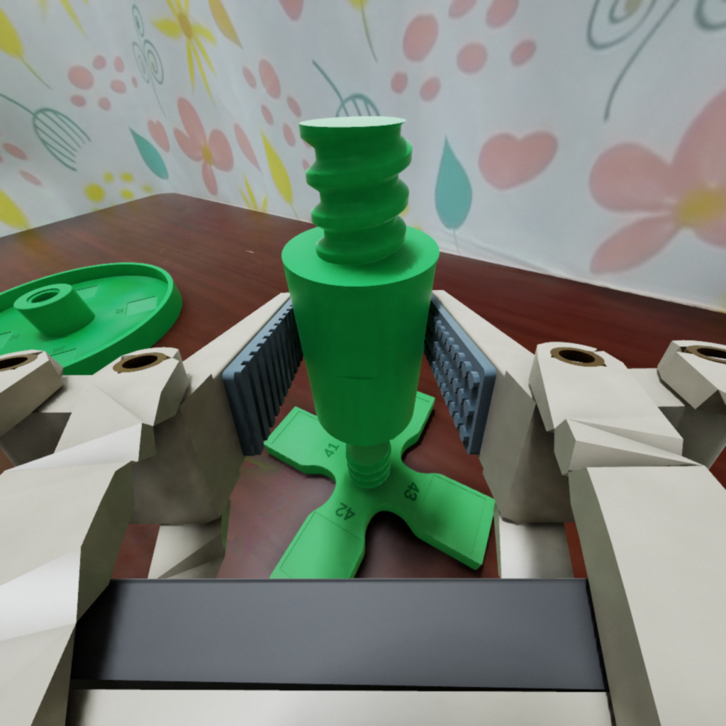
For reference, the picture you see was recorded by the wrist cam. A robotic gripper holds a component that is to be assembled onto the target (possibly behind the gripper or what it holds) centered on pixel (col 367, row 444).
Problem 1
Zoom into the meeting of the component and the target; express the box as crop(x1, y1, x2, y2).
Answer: crop(190, 150, 550, 510)
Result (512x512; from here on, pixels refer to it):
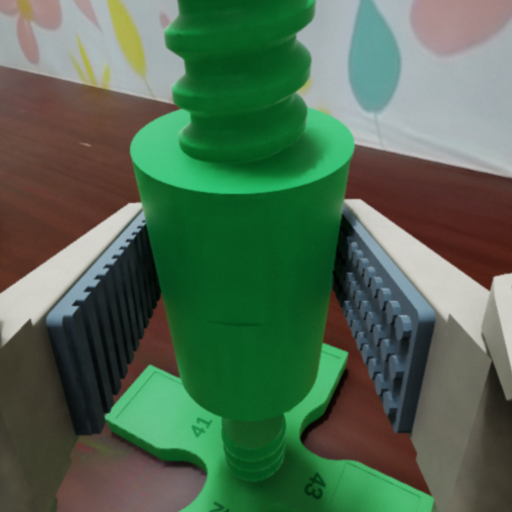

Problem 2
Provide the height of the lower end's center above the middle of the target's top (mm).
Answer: 32.2 mm

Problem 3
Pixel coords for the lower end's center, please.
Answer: (248, 358)

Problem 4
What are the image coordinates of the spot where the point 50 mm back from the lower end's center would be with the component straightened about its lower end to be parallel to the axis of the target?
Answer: (239, 216)

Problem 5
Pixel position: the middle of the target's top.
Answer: (251, 419)

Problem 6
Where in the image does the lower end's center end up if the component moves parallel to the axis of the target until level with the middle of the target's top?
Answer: (251, 414)

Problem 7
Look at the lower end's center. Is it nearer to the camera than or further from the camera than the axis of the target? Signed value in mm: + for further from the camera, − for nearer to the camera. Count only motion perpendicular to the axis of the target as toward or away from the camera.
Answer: 1.9

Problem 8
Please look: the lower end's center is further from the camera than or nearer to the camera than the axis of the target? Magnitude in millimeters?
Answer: Further, 1.9 mm

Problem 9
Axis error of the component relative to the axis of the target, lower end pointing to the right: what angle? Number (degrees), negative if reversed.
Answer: -1

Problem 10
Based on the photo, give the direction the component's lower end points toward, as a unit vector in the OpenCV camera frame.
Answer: [0.02, 0.72, 0.69]
